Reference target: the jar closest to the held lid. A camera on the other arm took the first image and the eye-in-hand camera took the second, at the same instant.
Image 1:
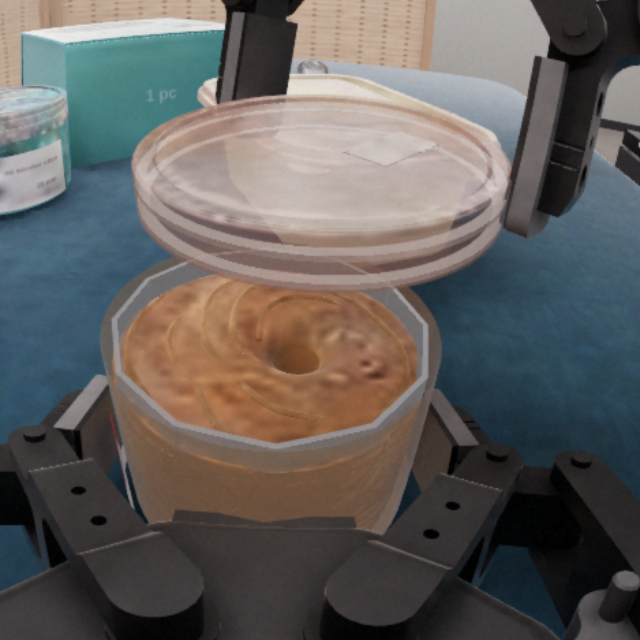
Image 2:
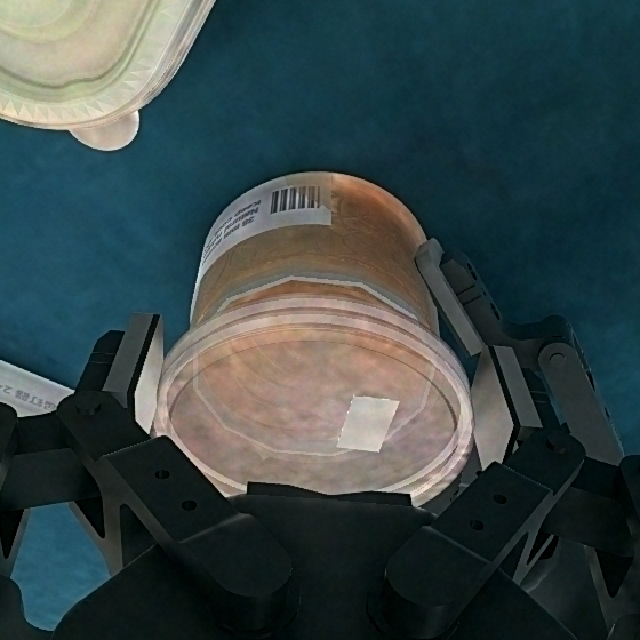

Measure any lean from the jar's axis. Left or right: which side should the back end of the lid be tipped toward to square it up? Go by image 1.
Right
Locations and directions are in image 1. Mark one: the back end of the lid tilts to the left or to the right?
left
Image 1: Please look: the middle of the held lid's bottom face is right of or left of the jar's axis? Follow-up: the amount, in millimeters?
9.7 mm right
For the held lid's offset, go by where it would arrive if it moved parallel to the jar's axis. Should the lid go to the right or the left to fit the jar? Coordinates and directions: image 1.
It should go to the left.
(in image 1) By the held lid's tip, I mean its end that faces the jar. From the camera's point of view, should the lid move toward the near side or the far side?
Toward the near side.
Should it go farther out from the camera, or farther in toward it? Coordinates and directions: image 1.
Farther in toward the camera, 13.0 mm.
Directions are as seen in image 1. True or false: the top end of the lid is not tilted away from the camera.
True
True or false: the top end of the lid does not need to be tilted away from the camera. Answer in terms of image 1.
False
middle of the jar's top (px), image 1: (271, 324)
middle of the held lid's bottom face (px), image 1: (321, 186)
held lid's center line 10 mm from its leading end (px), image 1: (322, 146)
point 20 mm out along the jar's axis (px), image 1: (275, 252)
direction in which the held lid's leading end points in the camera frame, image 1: [0.03, 0.87, 0.49]
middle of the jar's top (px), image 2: (313, 376)
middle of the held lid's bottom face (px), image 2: (314, 411)
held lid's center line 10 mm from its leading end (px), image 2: (313, 440)
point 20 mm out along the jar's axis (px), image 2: (312, 421)
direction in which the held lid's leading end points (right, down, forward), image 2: [0.00, -0.76, 0.66]
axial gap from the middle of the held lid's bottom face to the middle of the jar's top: 31.5 mm
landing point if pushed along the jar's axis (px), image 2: (316, 338)
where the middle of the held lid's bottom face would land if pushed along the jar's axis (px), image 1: (311, 298)
